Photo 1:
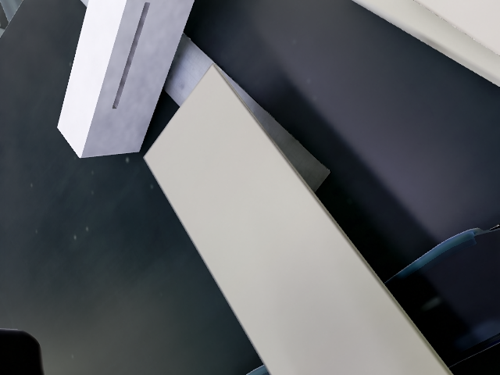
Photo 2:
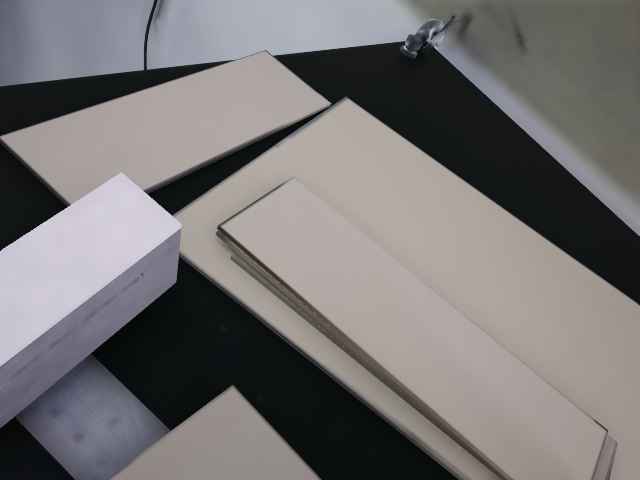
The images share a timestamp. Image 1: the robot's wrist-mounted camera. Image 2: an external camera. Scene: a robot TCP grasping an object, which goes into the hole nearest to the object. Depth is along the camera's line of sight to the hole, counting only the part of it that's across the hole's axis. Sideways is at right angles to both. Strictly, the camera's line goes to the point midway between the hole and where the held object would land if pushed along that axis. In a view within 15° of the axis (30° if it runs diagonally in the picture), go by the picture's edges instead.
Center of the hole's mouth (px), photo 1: (130, 58)
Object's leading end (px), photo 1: (177, 112)
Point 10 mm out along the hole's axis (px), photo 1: (141, 71)
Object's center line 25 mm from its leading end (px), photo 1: (206, 156)
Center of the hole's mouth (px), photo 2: (65, 335)
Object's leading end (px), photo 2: (156, 442)
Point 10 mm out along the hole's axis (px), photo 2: (92, 361)
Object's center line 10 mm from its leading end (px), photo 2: (182, 472)
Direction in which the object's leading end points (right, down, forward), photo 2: [-0.71, -0.64, 0.30]
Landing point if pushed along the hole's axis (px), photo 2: (57, 346)
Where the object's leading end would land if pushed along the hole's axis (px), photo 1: (132, 64)

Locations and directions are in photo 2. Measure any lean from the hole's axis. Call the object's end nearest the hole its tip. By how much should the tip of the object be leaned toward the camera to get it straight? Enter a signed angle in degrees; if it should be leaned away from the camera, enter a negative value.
6°

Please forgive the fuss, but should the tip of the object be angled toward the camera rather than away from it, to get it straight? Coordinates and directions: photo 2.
Yes

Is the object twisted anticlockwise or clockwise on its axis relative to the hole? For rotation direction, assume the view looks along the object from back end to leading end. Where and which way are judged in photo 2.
Clockwise

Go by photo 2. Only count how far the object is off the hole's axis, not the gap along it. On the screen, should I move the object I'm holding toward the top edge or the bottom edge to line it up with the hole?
top

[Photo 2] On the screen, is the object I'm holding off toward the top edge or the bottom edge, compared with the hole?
bottom

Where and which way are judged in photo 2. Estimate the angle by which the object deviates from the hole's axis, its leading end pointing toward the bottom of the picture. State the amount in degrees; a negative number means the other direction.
-5

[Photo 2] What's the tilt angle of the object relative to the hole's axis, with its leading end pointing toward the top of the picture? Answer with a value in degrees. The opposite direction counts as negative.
5
